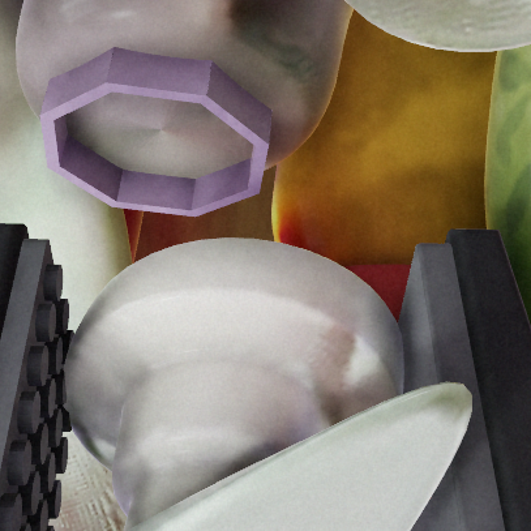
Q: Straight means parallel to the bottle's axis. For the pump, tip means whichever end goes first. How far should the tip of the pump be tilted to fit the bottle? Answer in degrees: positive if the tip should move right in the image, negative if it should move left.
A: -2°
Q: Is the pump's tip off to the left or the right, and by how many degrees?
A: The right, 2°
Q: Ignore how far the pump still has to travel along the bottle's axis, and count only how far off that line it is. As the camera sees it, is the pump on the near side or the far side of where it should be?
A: the near side
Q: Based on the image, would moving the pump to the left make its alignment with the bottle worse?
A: No
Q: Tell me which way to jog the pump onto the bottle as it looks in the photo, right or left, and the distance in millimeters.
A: Left, 12.0 millimeters
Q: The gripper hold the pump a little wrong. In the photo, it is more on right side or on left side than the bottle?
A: Right side
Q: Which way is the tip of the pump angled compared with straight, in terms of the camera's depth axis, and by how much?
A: Away from the camera, 20°
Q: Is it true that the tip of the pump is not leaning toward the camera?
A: Yes
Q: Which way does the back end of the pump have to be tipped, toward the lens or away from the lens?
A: Away from the lens
